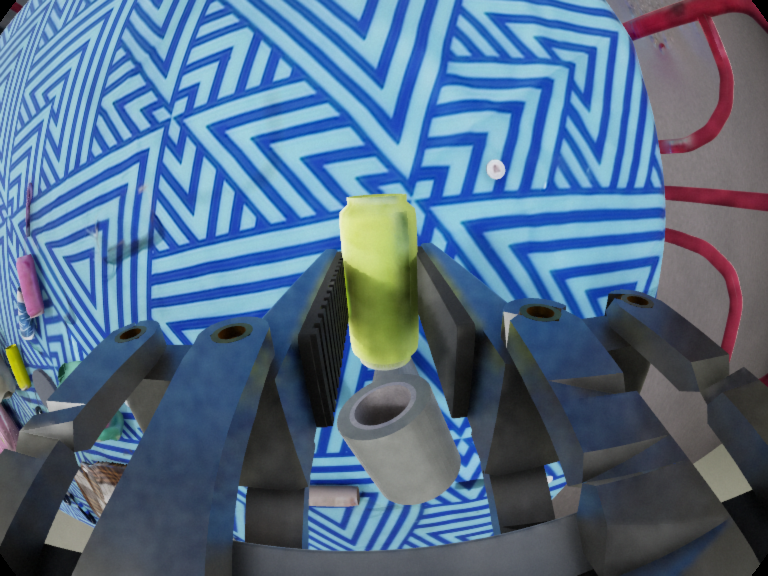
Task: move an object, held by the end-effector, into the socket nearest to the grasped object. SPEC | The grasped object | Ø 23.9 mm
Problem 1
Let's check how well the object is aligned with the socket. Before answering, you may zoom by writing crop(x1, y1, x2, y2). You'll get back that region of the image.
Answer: crop(220, 100, 630, 510)
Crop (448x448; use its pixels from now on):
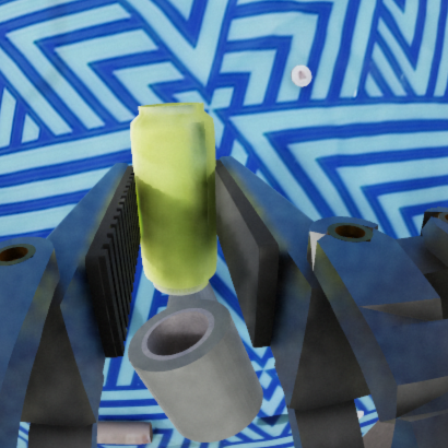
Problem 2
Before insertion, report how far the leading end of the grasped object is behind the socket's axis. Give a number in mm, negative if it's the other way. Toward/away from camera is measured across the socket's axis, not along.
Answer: -6
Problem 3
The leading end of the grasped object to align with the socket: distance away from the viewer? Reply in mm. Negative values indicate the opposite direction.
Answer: 6
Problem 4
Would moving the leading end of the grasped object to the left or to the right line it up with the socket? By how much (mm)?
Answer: left, 9 mm
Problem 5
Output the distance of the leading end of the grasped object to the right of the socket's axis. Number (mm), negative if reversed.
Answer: 9
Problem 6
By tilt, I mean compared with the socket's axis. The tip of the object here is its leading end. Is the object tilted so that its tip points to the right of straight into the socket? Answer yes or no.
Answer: no
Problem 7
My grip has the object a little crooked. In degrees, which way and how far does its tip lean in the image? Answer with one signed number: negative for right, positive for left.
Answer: 18°
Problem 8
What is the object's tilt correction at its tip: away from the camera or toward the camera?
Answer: The tip needs 9° toward the camera.
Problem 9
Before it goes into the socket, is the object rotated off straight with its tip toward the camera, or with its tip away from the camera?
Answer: It's rotated with its tip away from the camera.
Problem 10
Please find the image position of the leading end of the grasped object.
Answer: [180, 280]
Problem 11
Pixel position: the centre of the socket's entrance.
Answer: [177, 332]
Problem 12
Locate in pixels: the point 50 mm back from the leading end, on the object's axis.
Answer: [172, 125]
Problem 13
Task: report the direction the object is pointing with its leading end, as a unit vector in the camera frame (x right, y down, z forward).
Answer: [0.05, 0.94, 0.33]
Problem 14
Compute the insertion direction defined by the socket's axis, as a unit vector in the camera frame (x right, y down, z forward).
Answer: [0.39, 0.89, 0.25]
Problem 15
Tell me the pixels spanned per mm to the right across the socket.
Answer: 2.7
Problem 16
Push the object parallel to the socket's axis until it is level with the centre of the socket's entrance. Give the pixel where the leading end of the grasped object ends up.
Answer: [204, 328]
